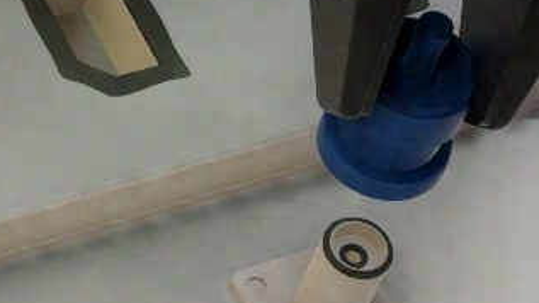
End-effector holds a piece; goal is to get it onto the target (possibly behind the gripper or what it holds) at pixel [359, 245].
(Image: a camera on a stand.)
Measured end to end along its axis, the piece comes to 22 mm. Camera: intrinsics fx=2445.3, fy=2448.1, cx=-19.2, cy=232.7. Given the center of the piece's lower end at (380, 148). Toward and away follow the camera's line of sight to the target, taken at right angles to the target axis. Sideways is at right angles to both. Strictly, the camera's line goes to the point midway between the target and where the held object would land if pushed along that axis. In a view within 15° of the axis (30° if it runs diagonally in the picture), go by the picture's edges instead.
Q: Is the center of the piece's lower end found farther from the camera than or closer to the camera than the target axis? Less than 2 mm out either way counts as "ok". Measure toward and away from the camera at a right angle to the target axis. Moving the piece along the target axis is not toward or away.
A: ok

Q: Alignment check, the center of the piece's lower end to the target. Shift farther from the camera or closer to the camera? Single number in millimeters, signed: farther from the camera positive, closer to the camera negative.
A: -1

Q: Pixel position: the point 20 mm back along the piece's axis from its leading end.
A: (430, 36)

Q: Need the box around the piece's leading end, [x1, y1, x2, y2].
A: [315, 94, 445, 203]

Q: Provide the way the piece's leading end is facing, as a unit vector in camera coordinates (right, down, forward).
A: [-0.12, 0.55, 0.83]

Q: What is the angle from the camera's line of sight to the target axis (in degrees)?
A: 37°

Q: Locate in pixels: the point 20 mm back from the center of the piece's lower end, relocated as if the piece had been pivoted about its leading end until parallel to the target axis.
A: (435, 37)

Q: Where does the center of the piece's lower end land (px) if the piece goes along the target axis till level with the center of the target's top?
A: (340, 228)

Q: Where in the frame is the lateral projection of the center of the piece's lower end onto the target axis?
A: (399, 166)
